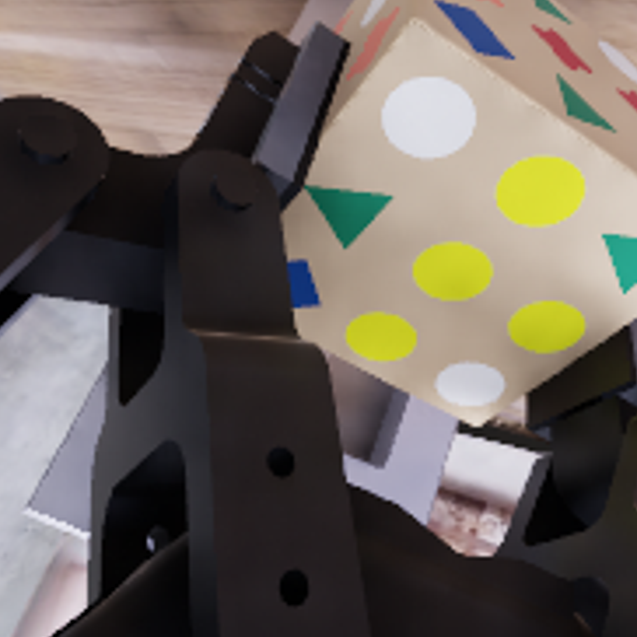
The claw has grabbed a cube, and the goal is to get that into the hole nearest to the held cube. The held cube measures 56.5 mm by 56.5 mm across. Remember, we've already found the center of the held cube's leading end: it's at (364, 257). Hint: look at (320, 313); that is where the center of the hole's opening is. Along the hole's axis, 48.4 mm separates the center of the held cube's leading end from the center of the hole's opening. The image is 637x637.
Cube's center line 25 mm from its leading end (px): (439, 177)
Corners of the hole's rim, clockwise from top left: (263, 173), (455, 261), (384, 471), (159, 374)
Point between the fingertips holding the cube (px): (449, 172)
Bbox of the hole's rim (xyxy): [159, 173, 455, 471]
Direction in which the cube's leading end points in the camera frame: [-0.56, 0.63, 0.54]
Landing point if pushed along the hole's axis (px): (323, 312)

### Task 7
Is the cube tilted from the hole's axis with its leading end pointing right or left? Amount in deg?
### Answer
Left, 22°

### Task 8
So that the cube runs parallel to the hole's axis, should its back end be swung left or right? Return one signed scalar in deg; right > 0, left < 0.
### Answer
-22

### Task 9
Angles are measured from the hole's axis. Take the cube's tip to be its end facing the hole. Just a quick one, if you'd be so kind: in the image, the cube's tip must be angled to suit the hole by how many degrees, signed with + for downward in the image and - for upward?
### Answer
-22°

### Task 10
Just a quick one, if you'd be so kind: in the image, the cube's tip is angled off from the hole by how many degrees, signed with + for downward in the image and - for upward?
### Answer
+22°

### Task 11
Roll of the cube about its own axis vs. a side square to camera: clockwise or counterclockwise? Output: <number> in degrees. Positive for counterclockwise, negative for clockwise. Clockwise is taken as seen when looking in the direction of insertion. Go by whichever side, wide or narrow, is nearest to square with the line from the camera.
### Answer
23

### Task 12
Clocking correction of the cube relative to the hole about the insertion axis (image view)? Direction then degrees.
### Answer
CW 4 deg

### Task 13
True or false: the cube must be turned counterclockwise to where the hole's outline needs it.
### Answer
False
